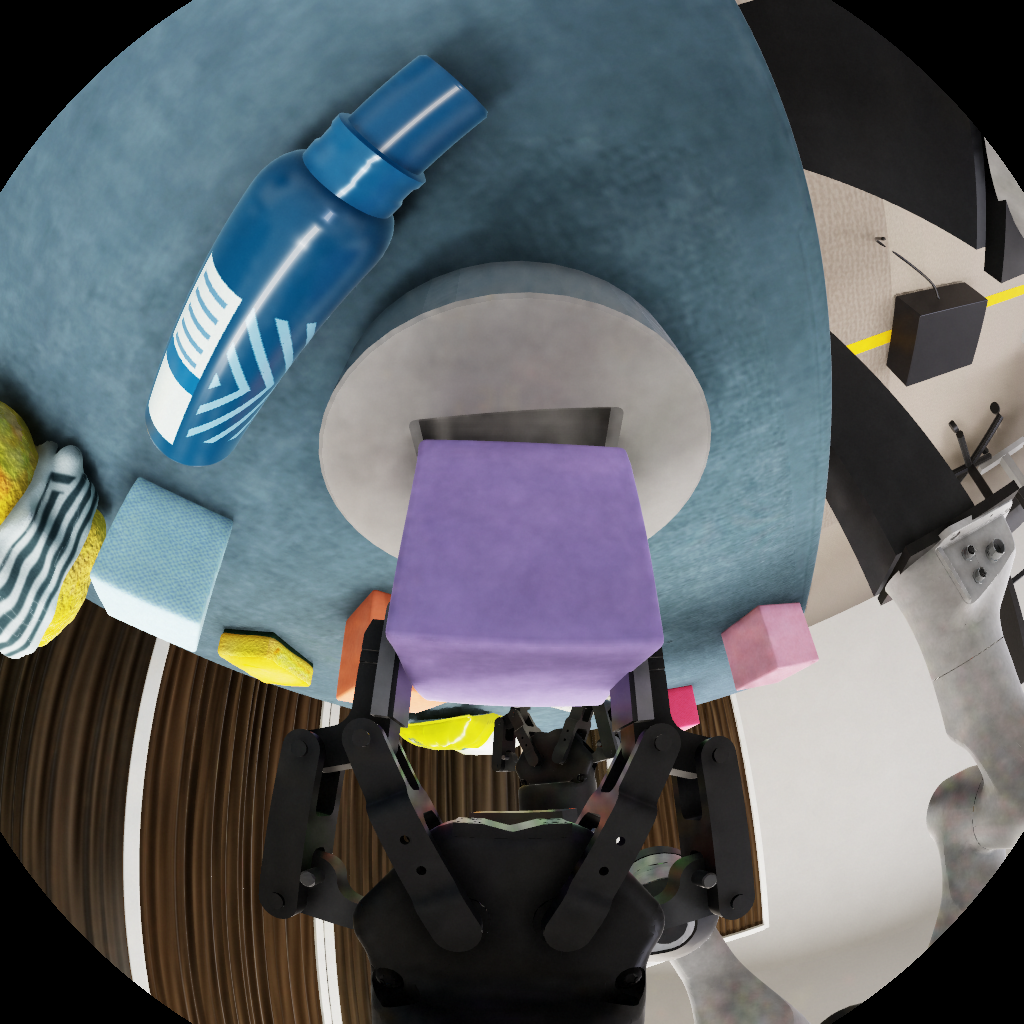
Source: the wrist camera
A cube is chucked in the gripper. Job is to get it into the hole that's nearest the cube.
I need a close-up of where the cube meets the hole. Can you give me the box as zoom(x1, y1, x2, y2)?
zoom(300, 300, 780, 780)
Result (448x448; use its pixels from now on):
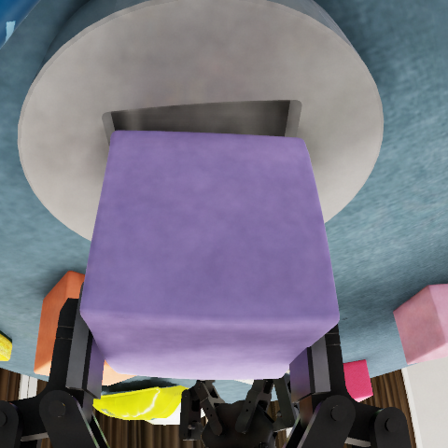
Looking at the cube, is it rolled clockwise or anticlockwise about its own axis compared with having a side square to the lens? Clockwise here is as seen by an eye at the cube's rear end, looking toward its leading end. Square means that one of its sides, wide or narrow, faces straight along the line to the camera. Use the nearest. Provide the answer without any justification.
clockwise
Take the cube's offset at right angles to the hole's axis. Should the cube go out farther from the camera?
No
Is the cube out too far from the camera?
Yes
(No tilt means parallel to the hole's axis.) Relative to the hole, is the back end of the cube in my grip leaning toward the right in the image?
No
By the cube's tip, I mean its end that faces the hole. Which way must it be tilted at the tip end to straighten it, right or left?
left
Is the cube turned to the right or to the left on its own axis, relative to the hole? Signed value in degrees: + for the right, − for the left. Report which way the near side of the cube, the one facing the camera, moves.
4.5
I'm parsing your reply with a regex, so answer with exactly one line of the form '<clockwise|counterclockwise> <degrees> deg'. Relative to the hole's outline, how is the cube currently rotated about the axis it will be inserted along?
clockwise 4.5 deg
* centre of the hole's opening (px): (204, 173)
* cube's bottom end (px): (204, 191)
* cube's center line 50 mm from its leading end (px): (203, 303)
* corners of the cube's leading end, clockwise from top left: (111, 127), (304, 135), (269, 237), (130, 233)
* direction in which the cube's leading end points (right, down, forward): [0.01, -0.79, 0.61]
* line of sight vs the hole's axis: 48.1°
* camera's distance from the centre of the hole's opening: 16.0 cm
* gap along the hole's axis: 3.9 mm
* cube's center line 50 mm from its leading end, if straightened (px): (212, 302)
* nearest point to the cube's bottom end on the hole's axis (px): (204, 180)
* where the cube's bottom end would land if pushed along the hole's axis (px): (203, 184)
